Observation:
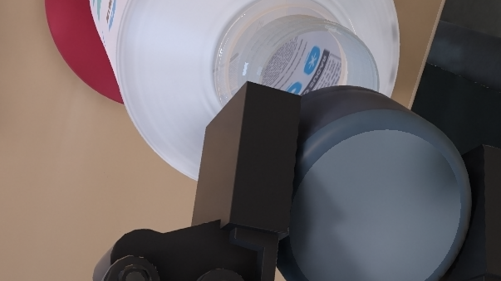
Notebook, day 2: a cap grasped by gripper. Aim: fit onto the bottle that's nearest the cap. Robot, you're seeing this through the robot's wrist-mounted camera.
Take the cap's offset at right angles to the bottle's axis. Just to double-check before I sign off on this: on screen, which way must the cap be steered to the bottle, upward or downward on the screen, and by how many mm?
Upward, 9 mm

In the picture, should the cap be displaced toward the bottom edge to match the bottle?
No
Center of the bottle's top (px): [318, 89]
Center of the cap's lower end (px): [337, 179]
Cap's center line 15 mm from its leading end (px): [370, 212]
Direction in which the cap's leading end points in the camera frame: [-0.30, -0.21, 0.93]
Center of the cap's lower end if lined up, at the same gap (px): [367, 122]
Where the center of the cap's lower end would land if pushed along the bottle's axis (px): [293, 138]
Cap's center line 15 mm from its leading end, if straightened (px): [372, 213]
